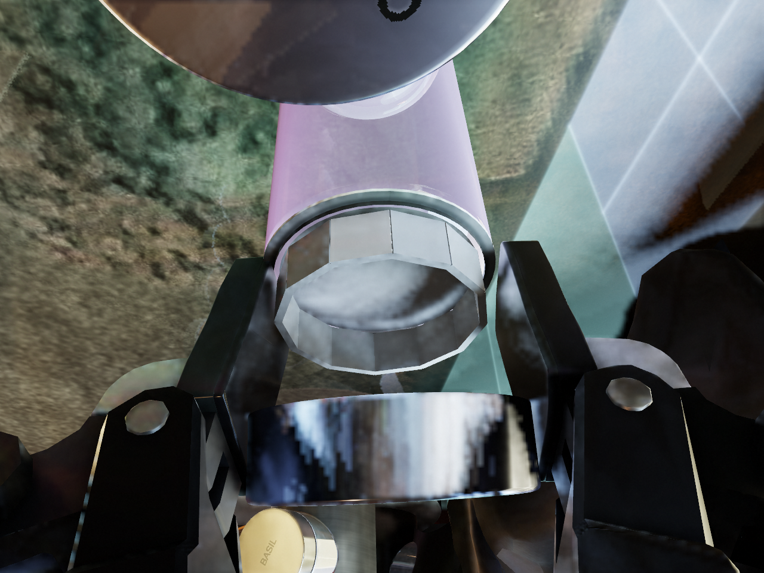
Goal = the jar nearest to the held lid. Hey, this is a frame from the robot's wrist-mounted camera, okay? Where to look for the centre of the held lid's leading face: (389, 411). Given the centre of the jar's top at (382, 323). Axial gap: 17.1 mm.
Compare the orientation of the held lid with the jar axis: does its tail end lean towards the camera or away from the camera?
away

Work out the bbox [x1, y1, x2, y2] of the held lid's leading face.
[248, 391, 530, 425]

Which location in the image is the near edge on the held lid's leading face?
(388, 393)

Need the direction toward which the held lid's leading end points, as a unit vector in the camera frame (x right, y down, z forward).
[-0.05, -0.95, 0.31]

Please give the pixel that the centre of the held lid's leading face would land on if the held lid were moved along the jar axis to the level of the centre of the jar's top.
(384, 321)

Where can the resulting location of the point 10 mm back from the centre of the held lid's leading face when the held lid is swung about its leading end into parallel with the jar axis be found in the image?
(392, 475)
